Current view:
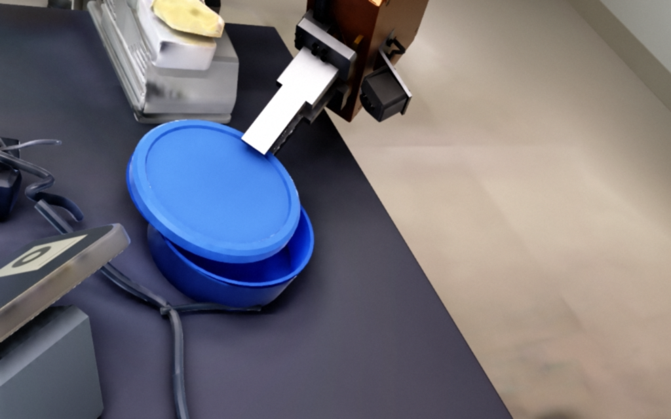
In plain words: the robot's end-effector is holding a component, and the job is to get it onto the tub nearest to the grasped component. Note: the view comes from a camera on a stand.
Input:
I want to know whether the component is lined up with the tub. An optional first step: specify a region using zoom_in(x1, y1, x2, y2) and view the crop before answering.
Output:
zoom_in(0, 0, 340, 340)
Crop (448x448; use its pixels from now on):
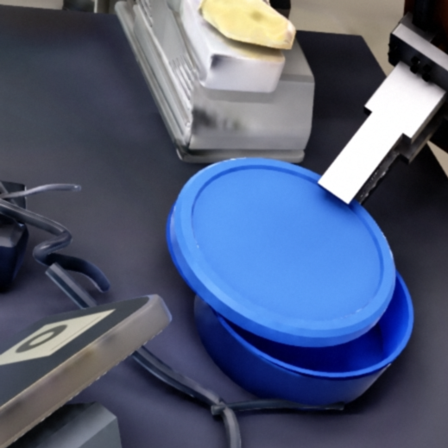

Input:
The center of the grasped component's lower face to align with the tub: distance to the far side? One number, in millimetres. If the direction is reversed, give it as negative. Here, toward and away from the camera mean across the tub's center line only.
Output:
-11.6

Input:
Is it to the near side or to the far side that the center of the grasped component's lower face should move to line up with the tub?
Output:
Near side

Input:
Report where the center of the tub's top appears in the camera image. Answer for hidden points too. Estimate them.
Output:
[309, 287]

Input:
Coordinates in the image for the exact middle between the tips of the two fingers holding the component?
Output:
[334, 201]

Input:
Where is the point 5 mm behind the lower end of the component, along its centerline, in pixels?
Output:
[287, 244]

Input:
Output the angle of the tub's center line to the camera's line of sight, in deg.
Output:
47

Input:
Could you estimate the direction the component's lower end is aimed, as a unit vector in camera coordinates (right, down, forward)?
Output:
[-0.40, 0.67, 0.63]

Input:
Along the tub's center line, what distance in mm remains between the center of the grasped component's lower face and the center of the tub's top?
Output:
1.1 mm

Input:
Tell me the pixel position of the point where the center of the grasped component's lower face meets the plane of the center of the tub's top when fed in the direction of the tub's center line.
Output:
[282, 254]
